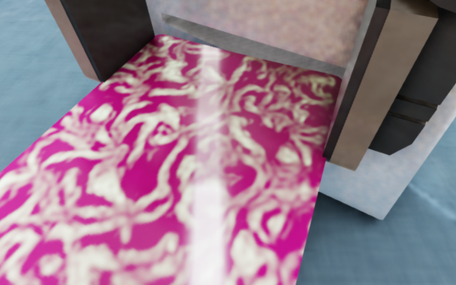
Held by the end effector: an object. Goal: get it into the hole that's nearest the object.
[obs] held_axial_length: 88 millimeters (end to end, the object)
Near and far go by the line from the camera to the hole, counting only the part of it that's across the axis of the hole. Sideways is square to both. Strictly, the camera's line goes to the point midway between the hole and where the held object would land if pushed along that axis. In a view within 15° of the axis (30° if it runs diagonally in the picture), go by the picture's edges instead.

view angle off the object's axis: 44°
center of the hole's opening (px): (247, 48)
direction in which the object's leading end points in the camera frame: [0.40, -0.65, 0.65]
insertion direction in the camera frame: [0.48, -0.57, 0.67]
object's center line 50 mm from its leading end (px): (126, 225)
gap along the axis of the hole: 3.3 mm
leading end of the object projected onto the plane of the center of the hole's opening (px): (247, 47)
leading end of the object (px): (241, 53)
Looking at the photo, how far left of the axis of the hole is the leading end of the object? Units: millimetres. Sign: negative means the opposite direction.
0.1
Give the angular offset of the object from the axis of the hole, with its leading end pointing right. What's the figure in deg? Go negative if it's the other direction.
-7
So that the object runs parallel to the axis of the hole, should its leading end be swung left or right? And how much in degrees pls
right, 7°
